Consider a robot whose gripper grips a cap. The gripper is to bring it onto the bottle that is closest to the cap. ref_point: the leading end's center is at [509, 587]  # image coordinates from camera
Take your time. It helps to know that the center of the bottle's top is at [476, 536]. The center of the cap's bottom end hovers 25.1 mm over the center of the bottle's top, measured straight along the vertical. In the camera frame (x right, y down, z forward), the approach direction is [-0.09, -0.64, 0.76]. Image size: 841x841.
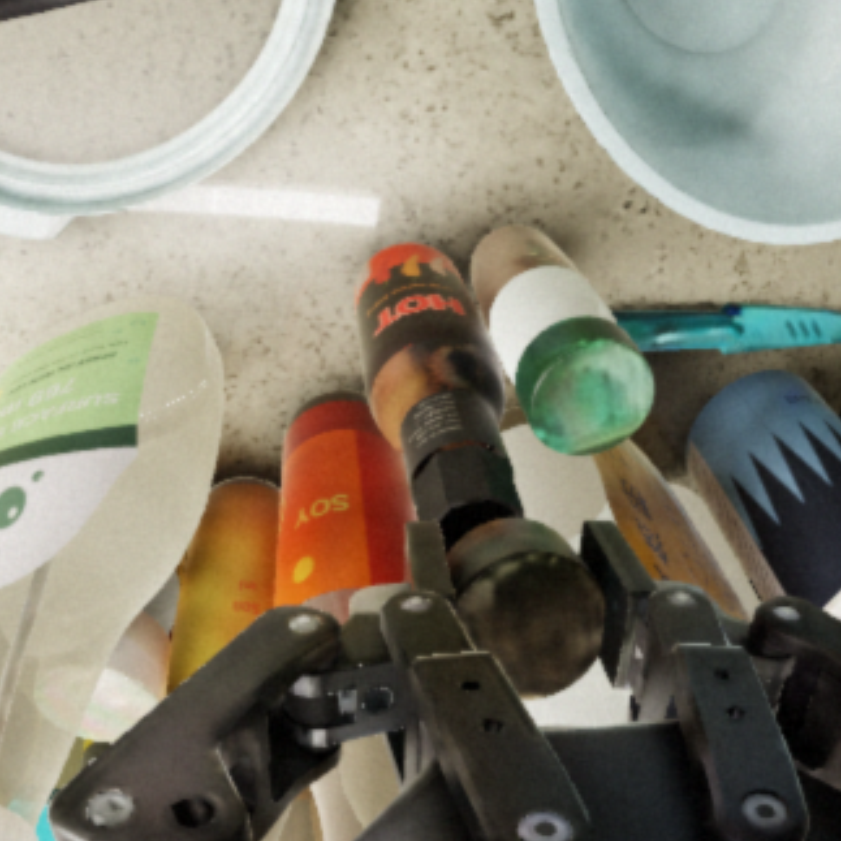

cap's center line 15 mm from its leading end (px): [521, 613]
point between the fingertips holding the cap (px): [507, 559]
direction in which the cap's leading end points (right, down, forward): [-0.01, -0.26, 0.96]
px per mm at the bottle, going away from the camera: 2.8
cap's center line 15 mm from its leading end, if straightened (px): [523, 636]
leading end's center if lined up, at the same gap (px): [495, 608]
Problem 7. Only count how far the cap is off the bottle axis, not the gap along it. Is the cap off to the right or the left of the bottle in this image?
The right
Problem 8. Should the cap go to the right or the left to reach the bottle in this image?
The left
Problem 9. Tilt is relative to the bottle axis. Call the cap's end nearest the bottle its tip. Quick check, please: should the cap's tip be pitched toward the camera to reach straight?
Yes
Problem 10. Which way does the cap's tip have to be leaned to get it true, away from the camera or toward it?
Toward
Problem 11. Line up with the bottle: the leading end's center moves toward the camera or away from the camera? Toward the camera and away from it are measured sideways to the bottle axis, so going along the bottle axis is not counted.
away
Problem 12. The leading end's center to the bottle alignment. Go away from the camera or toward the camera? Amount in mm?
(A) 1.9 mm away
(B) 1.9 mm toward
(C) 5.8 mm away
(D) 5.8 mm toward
C
